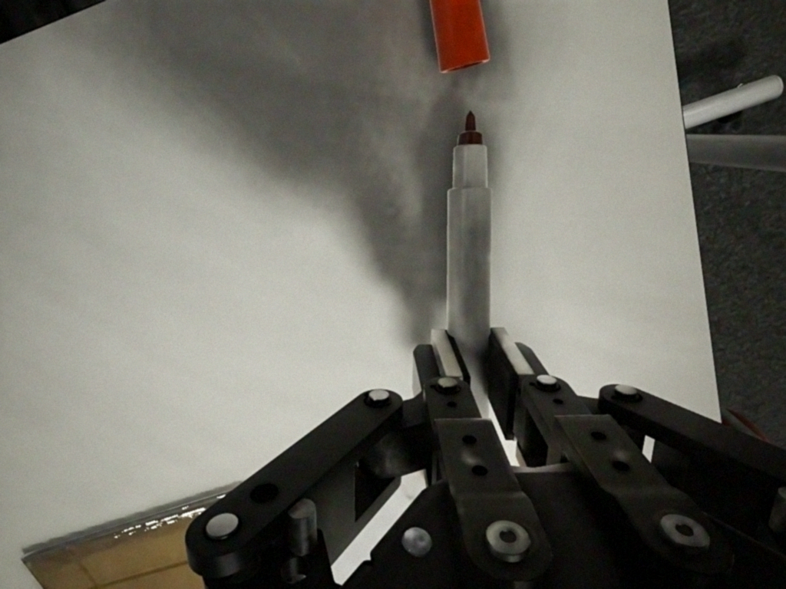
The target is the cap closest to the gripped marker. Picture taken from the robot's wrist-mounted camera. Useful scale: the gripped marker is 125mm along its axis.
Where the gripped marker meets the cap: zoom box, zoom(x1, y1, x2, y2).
zoom(370, 40, 530, 200)
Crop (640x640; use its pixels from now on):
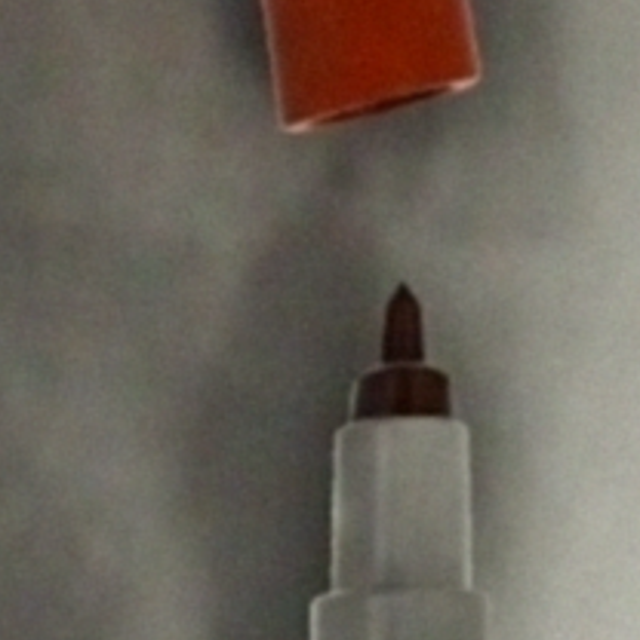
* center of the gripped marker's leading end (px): [402, 279]
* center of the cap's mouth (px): [380, 106]
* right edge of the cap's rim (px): [454, 87]
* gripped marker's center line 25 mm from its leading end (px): [400, 585]
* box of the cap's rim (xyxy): [308, 86, 454, 126]
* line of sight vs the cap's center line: 86°
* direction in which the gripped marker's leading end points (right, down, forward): [-0.01, -0.99, -0.11]
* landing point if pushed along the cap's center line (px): [374, 105]
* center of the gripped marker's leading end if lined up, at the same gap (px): [408, 278]
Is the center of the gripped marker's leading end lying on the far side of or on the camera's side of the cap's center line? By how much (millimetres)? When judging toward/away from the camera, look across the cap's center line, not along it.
Hard to tell from this view: probably between 15.0 mm to the camera's side and 1.0 mm to the camera's side. I'd look again from closer, or from another side.
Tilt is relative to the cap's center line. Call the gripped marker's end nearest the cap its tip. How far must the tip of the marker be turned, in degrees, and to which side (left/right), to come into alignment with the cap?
10 degrees, left
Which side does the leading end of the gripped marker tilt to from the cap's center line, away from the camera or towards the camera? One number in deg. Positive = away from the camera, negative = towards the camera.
15
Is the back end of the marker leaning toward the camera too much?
Yes
